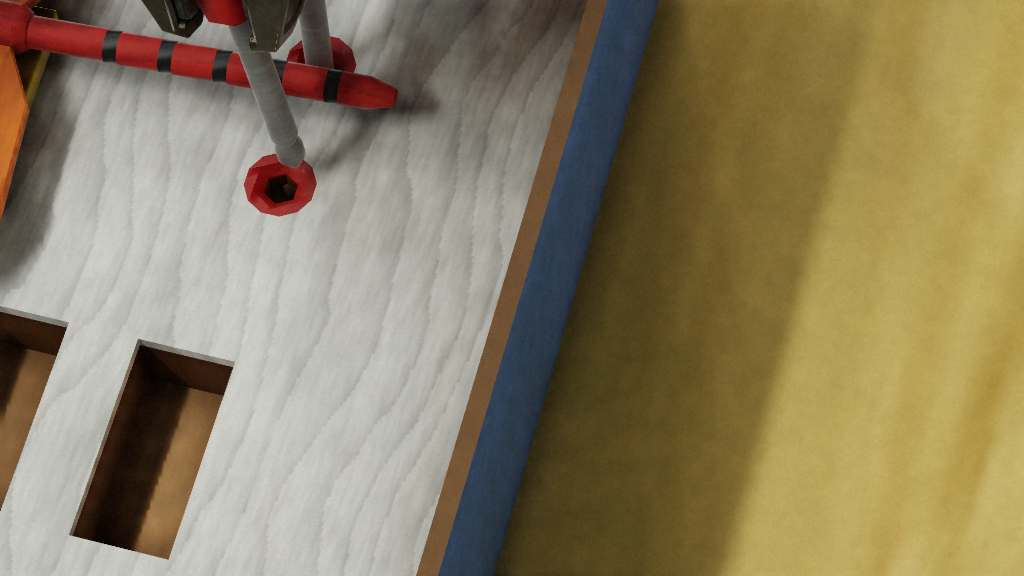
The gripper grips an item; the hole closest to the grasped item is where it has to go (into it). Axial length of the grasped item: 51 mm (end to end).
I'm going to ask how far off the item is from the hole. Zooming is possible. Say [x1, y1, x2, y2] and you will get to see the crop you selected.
[170, 0, 410, 240]
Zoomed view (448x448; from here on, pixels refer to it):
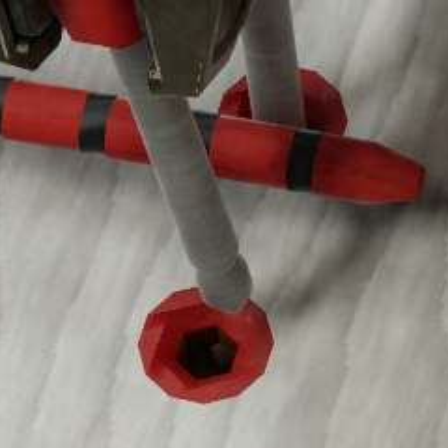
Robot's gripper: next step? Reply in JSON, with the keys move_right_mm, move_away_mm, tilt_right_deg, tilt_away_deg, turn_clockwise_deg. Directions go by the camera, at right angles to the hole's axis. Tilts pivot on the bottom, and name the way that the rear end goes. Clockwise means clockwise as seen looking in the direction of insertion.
{"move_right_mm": -2.6, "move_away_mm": -1.0, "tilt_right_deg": 6, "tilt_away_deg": -5, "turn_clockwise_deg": 0}
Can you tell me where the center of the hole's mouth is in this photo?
[205, 343]
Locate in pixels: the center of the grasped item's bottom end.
[233, 306]
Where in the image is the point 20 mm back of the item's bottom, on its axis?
[179, 158]
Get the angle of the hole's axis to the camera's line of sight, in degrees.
29
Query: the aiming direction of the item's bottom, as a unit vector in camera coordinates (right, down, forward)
[0.14, 0.50, 0.85]
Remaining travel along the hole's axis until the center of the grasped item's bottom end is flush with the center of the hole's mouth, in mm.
3 mm
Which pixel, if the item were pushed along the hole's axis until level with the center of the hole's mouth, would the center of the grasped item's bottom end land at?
[237, 326]
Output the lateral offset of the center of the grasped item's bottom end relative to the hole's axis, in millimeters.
3
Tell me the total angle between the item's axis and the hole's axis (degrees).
8
